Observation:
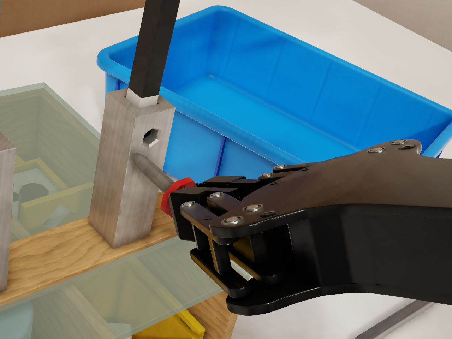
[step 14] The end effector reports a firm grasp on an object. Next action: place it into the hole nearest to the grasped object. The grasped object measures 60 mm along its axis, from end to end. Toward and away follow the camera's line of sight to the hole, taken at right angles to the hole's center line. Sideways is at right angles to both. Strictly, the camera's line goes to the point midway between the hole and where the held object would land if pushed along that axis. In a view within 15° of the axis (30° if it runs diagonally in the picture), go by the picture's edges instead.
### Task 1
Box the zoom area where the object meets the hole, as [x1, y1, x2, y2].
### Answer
[100, 110, 210, 220]
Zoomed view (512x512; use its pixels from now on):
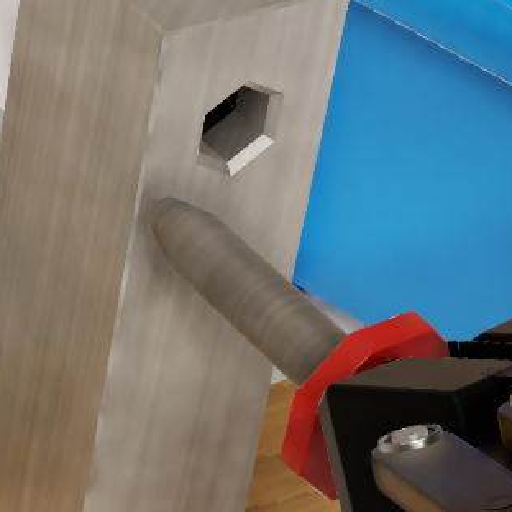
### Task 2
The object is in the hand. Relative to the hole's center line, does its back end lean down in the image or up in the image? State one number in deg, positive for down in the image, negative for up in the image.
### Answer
0
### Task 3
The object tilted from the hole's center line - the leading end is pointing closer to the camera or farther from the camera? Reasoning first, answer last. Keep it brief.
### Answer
If it were straight, the object would be seen about 52° from end-on
It's seen about 54° from end-on
Its back end leans 54 - 52 = 2° farther from the camera, so its leading end points closer to the camera
Answer: closer
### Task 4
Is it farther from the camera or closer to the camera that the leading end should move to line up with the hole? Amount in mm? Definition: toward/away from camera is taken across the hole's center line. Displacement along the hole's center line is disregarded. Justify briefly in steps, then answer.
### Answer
Leading end at [160, 211], hole at [239, 128]
Gap along the axis ≈ 1.4 mm
Pushed straight in, it lands at [151, 202]
Its miss has a component of 16.4 px closer to the camera
Scale that way ≈ 7.29 px/mm
Offset = 16.4 / 7.29 = 2.2 mm
Answer: 2.2 mm farther
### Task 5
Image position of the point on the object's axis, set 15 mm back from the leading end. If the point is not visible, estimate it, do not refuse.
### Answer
[269, 311]
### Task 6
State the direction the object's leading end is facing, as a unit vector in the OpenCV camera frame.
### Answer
[-0.66, -0.56, 0.49]
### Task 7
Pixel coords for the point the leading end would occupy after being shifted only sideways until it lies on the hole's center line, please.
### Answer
[249, 136]
